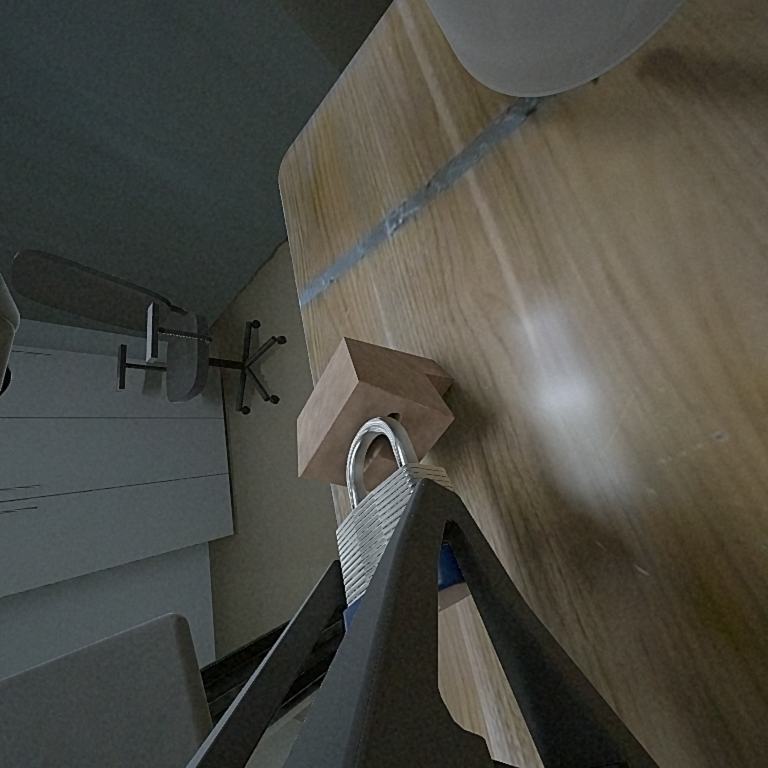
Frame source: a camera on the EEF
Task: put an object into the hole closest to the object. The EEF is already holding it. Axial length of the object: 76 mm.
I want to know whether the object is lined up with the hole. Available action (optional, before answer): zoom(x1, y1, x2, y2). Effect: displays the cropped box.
zoom(220, 340, 490, 610)
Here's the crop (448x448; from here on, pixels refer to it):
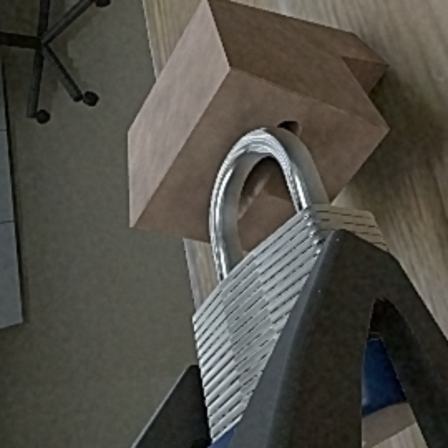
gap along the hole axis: 2.1 mm
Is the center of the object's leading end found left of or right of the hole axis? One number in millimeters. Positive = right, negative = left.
-1.9
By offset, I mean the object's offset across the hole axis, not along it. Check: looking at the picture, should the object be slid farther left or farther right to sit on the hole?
Farther right
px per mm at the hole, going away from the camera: 2.4
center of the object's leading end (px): x=241, y=144
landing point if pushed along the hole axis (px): x=240, y=139
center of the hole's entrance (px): x=257, y=174
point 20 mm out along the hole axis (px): x=273, y=224
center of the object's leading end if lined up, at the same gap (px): x=259, y=179
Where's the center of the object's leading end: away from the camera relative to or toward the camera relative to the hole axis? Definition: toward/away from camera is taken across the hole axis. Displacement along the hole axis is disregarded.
toward
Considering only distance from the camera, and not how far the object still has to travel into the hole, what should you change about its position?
Move it farther from the camera
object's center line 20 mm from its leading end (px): x=258, y=203
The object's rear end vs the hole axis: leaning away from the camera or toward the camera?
away
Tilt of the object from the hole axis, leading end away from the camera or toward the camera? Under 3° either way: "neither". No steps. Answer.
toward
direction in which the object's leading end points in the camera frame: [-0.26, -0.68, 0.68]
